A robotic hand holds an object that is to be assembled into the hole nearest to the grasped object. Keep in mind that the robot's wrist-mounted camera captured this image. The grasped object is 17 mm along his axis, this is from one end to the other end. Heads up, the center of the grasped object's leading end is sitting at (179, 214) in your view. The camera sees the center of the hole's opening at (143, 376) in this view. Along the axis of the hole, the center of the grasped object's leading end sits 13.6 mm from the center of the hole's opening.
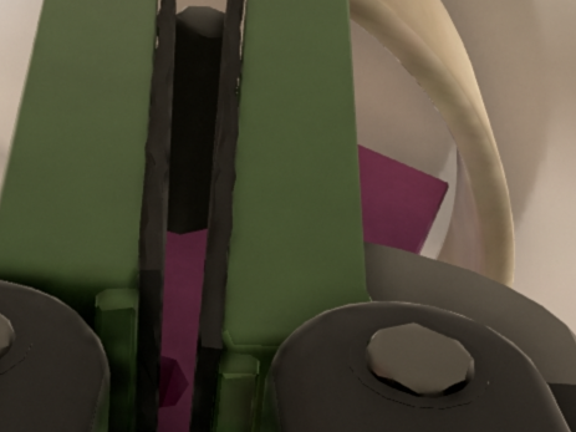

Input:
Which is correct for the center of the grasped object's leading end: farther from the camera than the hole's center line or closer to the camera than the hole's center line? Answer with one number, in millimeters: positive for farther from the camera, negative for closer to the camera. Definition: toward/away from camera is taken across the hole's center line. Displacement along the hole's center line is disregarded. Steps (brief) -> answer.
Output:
Leading end at (179, 214), hole at (143, 376)
Gap along the axis ≈ 13.6 mm
Pushed straight in, it lands at (143, 343)
Its miss has a component of 32.0 px farther from the camera
Scale that way ≈ 8.28 px/mm
Offset = 32.0 / 8.28 = 3.9 mm
Final answer: 3.9
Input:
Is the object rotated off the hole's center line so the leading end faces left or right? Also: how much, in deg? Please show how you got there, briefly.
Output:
Leading end at (179, 214)
10 mm back along its center line: (195, 101)
If it were straight, that would be at (210, 105)
The difference has a component of 14.9 px left
At about 13.95 px/mm, that's 14.9 / 13.95 = 1.1 mm
Its rear end leans asin(1.1 / 10) = 6° that way, so its leading end points right
Final answer: right, 6°
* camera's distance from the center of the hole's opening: 10.0 cm
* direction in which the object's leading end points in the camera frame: [-0.17, 0.80, 0.58]
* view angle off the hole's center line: 47°
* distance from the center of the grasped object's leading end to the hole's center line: 3.9 mm
